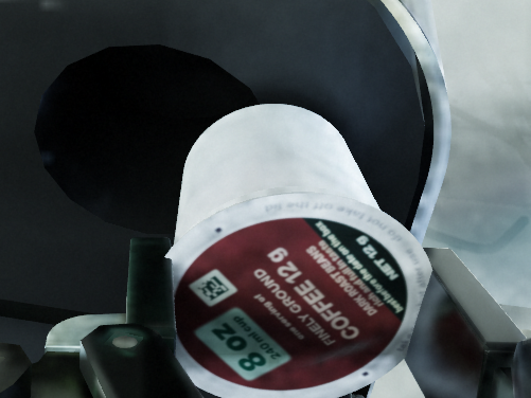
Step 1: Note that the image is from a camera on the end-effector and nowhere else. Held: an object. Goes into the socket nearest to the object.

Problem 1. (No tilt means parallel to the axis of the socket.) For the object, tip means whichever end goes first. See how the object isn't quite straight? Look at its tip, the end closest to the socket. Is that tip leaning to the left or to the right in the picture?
Left
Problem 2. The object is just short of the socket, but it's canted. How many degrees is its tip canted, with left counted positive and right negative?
+7°
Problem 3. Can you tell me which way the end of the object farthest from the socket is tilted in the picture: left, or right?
Right
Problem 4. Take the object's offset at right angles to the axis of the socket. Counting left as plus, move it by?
25.6 mm
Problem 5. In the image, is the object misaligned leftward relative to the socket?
No
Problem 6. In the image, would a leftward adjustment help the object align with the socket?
Yes
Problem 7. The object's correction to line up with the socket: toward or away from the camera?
Away
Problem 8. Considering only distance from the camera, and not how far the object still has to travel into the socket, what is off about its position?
It is too close to the camera
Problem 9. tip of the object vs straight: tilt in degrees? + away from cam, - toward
+8°
